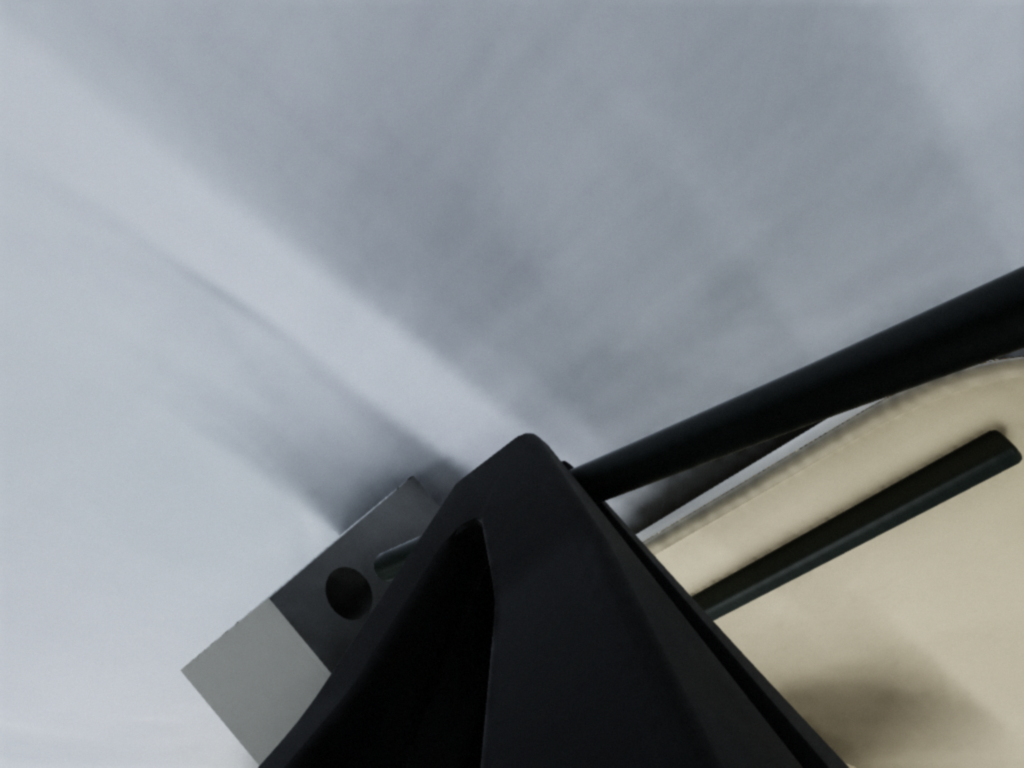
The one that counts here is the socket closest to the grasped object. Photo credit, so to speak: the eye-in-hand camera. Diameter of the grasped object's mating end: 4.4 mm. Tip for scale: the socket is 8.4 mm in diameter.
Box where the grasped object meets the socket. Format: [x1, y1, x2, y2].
[330, 540, 450, 660]
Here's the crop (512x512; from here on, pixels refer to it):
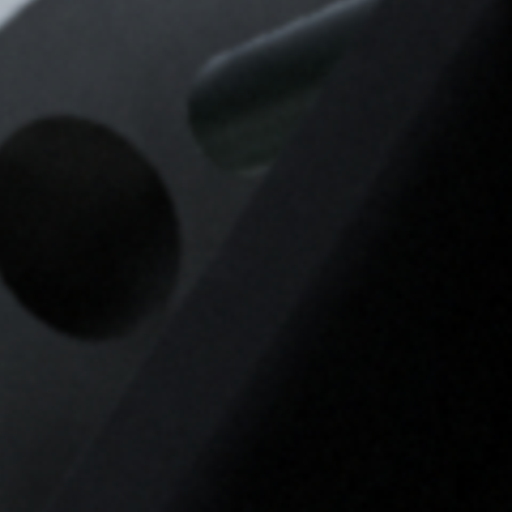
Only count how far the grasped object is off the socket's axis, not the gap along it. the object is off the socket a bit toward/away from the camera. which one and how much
away, 3.6 mm
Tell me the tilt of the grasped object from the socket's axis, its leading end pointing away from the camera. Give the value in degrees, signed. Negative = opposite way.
12
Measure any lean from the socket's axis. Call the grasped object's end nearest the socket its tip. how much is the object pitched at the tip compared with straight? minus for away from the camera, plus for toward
-12°
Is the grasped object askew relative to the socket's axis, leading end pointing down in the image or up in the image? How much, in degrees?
Up, 9°
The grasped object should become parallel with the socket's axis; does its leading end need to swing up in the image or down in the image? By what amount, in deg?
Down, 9°
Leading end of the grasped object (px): (226, 118)
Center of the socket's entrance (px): (83, 225)
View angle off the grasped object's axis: 35°
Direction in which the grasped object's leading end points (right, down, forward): [-0.68, 0.41, 0.60]
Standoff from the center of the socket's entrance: 4.9 mm
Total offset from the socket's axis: 3.6 mm
